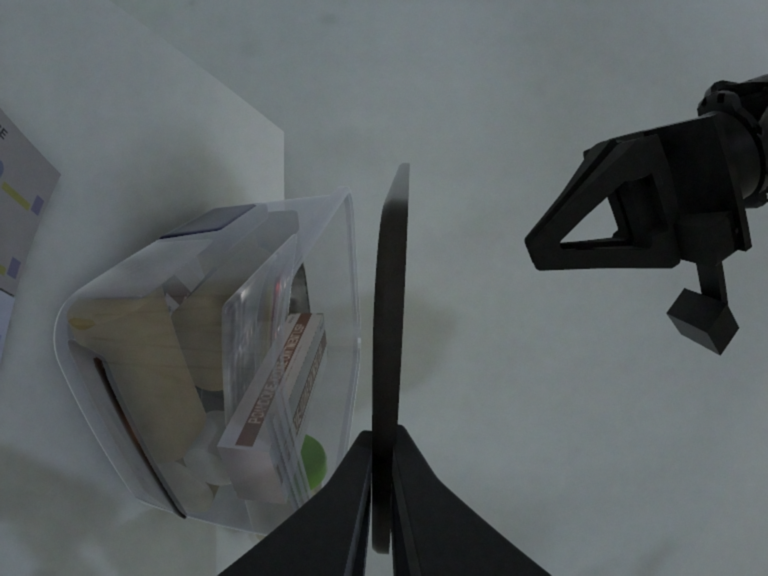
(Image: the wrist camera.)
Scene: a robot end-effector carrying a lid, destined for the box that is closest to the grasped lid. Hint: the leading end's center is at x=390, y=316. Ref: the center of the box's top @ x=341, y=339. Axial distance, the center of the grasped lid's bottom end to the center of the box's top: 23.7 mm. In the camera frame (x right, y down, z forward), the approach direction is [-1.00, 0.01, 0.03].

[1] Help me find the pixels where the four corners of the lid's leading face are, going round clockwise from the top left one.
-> x=400, y=160, x=394, y=338, x=371, y=574, x=372, y=224
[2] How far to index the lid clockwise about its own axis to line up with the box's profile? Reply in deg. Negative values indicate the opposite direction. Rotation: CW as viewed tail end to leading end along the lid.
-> -1
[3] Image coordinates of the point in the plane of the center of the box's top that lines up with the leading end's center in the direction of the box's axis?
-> x=339, y=317
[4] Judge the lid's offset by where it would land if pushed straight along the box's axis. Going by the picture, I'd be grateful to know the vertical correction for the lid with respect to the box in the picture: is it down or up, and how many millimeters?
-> Down, 11 mm
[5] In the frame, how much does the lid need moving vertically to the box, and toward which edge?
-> 11 mm, toward the bottom edge
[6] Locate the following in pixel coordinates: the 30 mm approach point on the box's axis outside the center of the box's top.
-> x=403, y=338
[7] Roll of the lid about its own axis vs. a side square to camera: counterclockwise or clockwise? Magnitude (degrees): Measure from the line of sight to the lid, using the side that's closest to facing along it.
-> Counterclockwise, 27 degrees
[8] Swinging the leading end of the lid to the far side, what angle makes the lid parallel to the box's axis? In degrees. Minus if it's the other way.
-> -1
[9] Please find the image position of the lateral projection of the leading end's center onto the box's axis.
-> x=390, y=339
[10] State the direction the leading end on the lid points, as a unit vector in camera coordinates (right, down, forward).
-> [-1.00, -0.05, 0.05]
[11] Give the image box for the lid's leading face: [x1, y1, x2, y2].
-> [371, 160, 400, 574]
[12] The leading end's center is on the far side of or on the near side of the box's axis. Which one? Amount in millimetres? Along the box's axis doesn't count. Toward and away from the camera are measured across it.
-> Hard to tell from this view: somewhere between 16 mm to the near side and 2 mm to the near side. A closer look or another angle would help.
